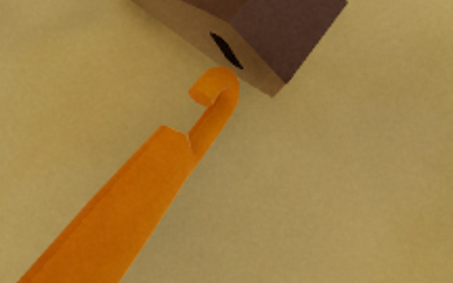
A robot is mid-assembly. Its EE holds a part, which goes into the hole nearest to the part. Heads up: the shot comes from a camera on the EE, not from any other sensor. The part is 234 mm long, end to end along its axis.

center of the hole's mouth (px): x=226, y=51
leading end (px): x=233, y=76
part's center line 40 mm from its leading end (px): x=128, y=211
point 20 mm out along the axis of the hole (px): x=180, y=104
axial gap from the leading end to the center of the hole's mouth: 5.4 mm
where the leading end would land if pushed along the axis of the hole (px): x=244, y=62
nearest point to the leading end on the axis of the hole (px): x=215, y=65
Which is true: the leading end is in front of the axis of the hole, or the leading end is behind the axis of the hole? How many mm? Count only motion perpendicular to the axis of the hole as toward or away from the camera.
Can't tell exactly from this view: somewhere between 11.0 mm in front and 0.0 mm. A closer look or another angle would help.
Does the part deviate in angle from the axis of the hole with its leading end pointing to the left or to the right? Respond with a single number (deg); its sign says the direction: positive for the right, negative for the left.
-0.9
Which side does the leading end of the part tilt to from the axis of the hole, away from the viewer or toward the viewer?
away
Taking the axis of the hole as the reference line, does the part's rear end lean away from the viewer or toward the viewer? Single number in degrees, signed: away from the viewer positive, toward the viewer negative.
-23.2
